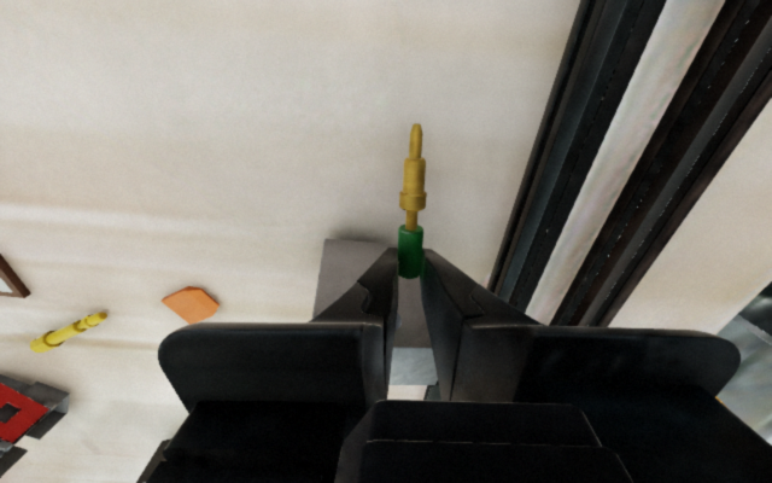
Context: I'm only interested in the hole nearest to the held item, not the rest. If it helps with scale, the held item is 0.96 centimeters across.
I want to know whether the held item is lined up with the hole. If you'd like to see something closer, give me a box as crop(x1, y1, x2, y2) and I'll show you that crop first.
crop(300, 150, 510, 360)
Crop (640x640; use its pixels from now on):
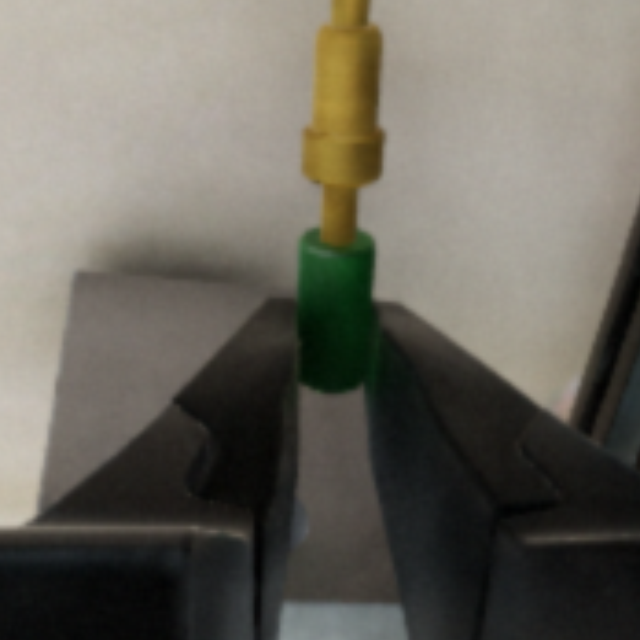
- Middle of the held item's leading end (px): [329, 376]
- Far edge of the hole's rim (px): [270, 481]
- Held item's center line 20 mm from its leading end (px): [337, 238]
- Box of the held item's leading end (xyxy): [294, 357, 365, 396]
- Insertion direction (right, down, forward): [-0.17, 0.83, 0.53]
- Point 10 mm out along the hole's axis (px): [272, 465]
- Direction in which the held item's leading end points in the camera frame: [-0.01, 0.90, 0.44]
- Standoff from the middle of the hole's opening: 22 mm
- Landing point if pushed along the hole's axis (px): [297, 492]

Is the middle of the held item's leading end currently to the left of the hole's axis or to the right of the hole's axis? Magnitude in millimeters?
4 mm right

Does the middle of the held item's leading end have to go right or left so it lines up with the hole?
Left

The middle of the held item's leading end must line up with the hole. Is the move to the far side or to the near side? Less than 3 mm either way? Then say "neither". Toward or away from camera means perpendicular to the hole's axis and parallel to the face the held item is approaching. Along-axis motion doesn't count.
Near side

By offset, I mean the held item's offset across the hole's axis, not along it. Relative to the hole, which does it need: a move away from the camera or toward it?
toward

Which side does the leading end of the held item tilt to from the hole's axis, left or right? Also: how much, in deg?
10° right

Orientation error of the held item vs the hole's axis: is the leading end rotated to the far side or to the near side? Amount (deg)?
5° to the near side

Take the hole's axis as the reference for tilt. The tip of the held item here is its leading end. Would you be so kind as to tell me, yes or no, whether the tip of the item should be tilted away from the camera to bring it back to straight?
Yes
